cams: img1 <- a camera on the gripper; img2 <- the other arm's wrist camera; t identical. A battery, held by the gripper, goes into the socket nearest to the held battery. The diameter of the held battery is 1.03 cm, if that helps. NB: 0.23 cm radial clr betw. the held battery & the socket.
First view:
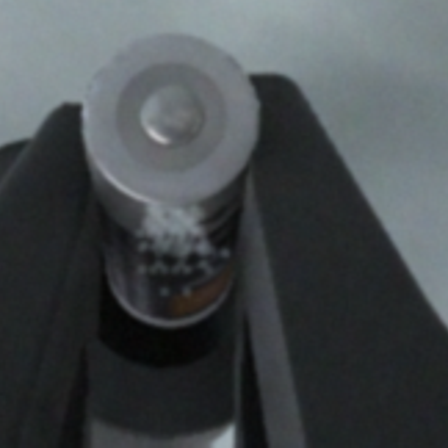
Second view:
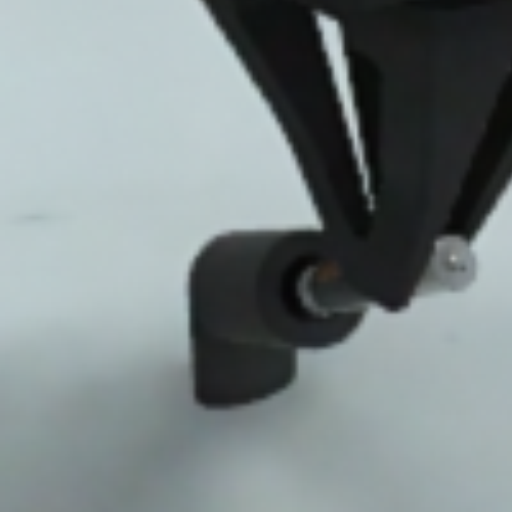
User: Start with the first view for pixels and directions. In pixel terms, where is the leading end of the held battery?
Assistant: [171, 262]

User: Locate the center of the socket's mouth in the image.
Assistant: [160, 273]

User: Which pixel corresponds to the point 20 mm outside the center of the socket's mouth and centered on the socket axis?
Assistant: [214, 197]

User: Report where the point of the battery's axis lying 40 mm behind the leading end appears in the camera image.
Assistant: [171, 131]

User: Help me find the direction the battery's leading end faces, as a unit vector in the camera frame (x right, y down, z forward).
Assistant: [-0.02, 0.45, 0.89]

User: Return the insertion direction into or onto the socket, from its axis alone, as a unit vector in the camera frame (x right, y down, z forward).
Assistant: [-0.22, 0.51, 0.83]

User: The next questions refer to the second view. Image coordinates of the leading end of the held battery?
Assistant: [319, 290]

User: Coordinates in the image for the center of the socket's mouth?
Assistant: [314, 289]

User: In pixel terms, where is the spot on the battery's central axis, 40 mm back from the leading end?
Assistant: [444, 265]

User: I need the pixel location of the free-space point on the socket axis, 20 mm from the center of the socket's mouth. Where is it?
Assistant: [358, 291]

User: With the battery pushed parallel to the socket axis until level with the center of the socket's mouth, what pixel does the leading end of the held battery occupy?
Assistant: [313, 290]

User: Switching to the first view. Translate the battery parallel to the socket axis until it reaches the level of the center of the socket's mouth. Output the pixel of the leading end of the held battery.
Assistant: [164, 271]

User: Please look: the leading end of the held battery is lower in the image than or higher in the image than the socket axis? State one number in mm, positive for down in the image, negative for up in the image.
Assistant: 0

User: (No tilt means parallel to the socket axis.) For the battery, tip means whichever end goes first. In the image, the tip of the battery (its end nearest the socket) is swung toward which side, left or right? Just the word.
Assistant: right

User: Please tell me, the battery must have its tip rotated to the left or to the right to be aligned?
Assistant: To the left.

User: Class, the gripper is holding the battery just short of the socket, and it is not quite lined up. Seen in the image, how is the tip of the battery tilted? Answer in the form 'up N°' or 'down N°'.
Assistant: up 5°

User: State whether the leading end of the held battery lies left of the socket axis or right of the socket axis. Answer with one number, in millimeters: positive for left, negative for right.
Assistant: 0

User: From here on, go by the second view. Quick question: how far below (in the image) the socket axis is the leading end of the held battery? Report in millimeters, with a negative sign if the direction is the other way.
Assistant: 0

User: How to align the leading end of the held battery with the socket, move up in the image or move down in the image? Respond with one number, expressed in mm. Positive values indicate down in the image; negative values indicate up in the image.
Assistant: 0
